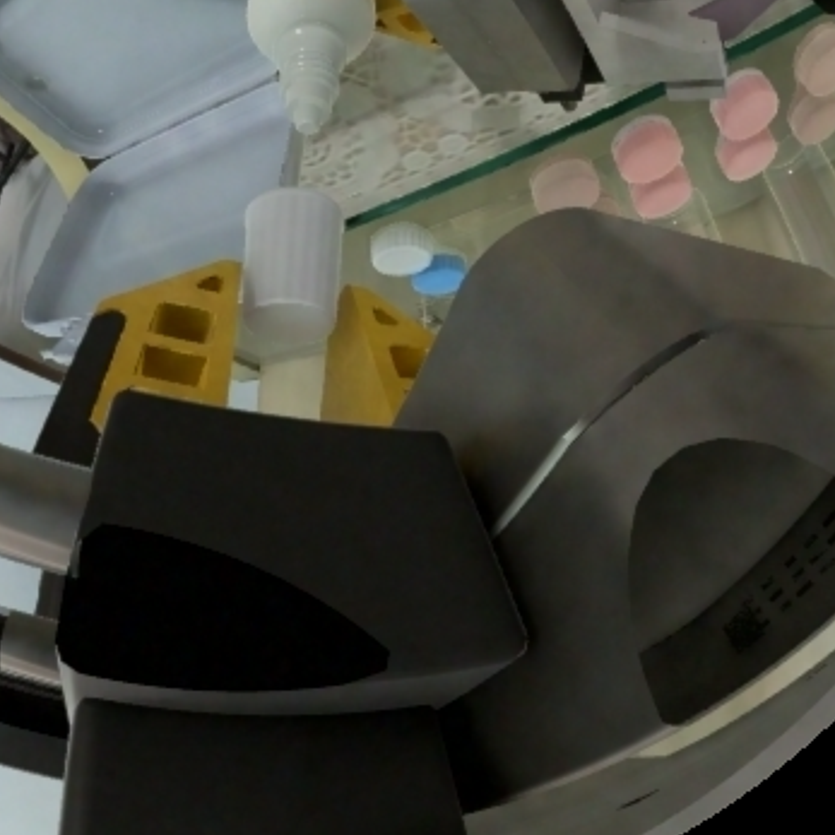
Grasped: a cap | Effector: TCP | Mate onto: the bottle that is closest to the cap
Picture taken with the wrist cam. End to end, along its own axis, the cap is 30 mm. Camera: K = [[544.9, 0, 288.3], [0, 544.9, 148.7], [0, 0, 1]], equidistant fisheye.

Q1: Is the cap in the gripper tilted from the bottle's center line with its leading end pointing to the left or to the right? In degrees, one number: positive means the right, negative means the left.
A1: -0.3
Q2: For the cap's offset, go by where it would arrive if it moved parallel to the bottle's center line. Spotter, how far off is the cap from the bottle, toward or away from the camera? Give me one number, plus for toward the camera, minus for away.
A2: -3.7 mm
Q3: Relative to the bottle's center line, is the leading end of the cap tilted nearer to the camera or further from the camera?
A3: Further
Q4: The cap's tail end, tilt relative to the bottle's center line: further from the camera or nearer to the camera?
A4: Nearer
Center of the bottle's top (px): [307, 128]
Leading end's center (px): [294, 219]
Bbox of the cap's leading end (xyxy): [245, 185, 344, 249]
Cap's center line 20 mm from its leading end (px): [291, 287]
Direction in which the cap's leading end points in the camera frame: [0.05, -0.68, 0.73]
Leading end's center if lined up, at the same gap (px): [303, 211]
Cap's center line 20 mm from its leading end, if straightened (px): [290, 291]
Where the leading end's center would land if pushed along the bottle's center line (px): [299, 137]
